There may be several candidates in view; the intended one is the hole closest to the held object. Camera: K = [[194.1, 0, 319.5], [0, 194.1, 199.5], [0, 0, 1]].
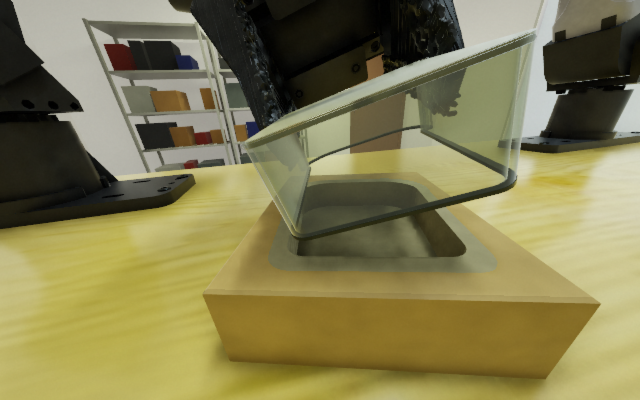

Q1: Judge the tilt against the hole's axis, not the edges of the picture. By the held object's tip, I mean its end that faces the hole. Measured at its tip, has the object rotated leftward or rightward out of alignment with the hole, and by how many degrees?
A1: Rightward, 15°
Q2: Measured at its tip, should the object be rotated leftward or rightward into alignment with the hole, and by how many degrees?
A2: Leftward, 15°
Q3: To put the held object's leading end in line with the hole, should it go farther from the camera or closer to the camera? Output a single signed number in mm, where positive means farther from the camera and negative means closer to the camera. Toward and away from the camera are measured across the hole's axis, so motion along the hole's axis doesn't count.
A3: 6.1
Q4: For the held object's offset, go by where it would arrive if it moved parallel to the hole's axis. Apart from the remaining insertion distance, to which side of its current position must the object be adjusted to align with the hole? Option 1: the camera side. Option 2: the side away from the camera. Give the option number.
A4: 2
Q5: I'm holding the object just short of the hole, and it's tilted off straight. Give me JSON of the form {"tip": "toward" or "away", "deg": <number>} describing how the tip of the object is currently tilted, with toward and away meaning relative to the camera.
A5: {"tip": "away", "deg": 9}
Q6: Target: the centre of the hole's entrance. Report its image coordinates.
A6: (361, 206)
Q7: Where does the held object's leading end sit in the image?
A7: (369, 166)
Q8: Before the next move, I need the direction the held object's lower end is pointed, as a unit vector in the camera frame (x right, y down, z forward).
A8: [0.34, 0.82, 0.46]
